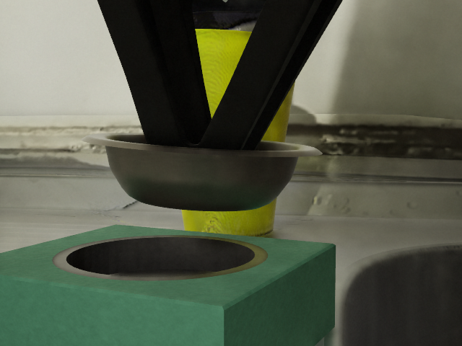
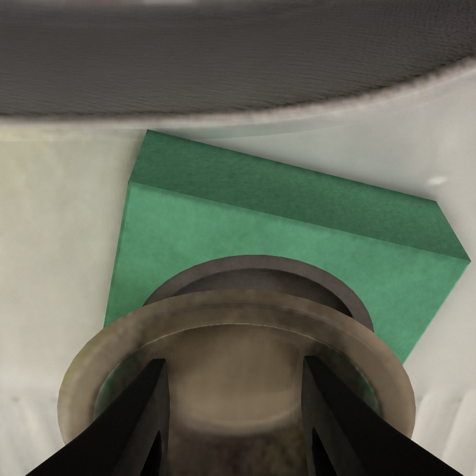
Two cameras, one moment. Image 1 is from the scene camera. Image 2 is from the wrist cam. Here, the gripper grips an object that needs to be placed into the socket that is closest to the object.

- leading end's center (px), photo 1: (199, 202)
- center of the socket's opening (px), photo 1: (161, 254)
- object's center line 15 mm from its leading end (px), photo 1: (202, 151)
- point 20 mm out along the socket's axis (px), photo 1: (161, 186)
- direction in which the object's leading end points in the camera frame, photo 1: [-0.06, 0.99, 0.10]
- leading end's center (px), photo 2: (236, 369)
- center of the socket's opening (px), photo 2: (252, 351)
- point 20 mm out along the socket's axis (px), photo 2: (254, 416)
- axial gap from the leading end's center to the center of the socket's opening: 15.2 mm
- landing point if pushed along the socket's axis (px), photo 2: (237, 321)
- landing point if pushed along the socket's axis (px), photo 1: (200, 252)

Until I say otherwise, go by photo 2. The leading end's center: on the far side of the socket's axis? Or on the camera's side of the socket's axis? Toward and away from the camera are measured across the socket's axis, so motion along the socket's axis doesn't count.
camera's side

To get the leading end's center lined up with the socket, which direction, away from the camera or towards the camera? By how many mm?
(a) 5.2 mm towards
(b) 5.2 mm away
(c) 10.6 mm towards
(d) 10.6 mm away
d

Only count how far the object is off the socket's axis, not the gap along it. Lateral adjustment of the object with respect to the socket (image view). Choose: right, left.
Right

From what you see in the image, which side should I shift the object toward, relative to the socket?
The right

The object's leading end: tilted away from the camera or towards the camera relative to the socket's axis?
away

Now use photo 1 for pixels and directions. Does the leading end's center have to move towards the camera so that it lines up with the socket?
yes
